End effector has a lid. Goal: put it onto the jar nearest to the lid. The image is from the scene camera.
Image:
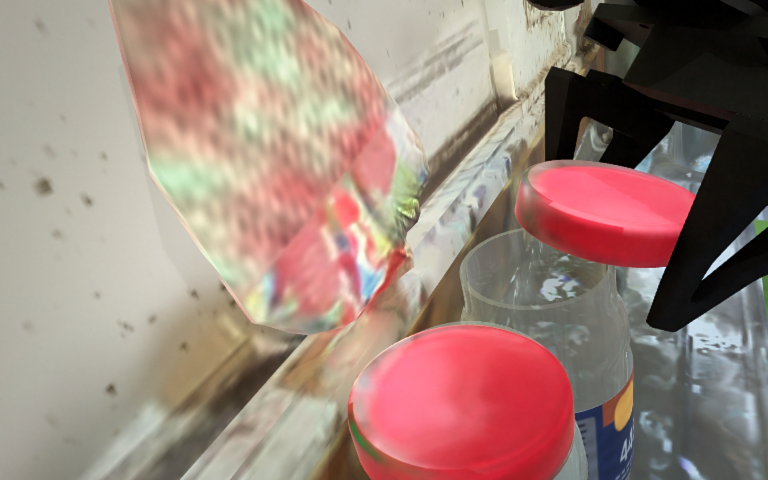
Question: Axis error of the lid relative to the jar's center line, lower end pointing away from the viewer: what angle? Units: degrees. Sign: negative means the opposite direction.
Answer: -5

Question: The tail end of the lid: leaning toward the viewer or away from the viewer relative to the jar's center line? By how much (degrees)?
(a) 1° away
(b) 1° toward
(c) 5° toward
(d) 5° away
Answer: d

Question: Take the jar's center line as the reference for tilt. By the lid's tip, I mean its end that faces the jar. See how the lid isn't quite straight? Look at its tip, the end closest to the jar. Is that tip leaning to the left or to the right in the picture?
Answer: Left
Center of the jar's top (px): (533, 262)
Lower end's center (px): (599, 224)
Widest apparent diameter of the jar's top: 156 px
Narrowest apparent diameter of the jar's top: 83 px
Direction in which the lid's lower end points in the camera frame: [-0.05, 0.88, 0.47]
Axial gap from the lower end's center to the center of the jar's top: 13.1 mm
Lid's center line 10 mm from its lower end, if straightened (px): (598, 202)
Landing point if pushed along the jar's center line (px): (600, 251)
